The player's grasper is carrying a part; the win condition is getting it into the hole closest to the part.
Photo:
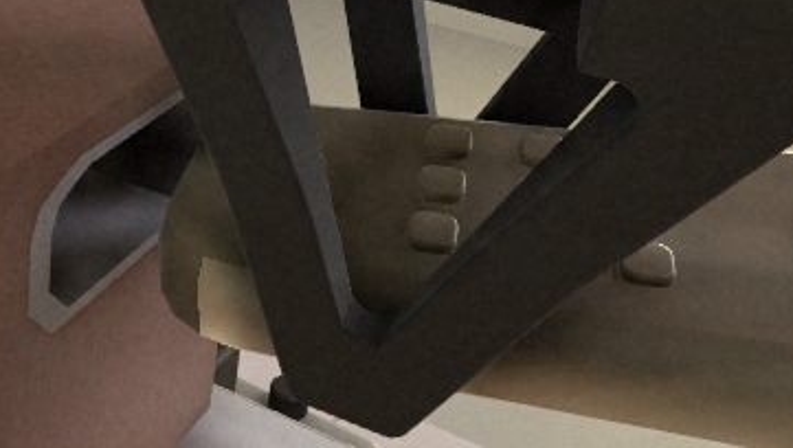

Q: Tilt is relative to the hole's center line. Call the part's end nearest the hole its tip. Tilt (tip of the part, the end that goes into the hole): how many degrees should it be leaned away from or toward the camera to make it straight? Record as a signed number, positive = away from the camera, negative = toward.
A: 6°
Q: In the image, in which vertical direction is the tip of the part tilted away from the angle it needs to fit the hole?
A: Down
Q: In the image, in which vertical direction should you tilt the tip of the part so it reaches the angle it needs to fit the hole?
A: Up
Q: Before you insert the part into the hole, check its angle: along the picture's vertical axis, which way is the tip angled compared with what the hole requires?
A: Down
